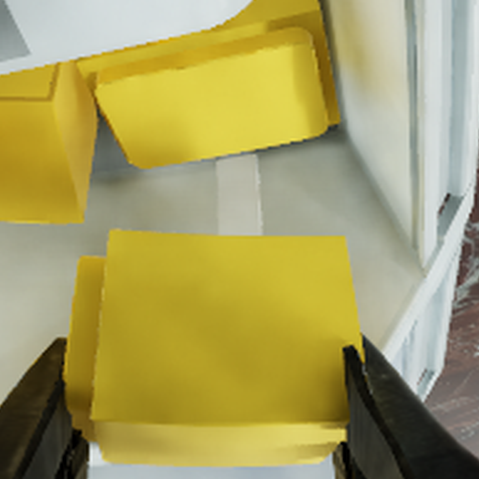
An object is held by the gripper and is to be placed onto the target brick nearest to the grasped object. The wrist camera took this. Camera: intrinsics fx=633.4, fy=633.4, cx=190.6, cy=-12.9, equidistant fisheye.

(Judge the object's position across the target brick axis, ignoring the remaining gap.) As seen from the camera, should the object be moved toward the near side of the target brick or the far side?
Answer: near

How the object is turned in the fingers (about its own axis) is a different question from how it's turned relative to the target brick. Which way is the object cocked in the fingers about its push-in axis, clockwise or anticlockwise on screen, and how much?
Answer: clockwise, 6°

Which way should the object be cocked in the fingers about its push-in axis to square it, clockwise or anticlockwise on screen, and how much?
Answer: anticlockwise, 6°

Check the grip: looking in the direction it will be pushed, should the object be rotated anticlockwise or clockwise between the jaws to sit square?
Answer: It should be rotated anticlockwise between the jaws.

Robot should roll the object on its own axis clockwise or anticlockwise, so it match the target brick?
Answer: anticlockwise
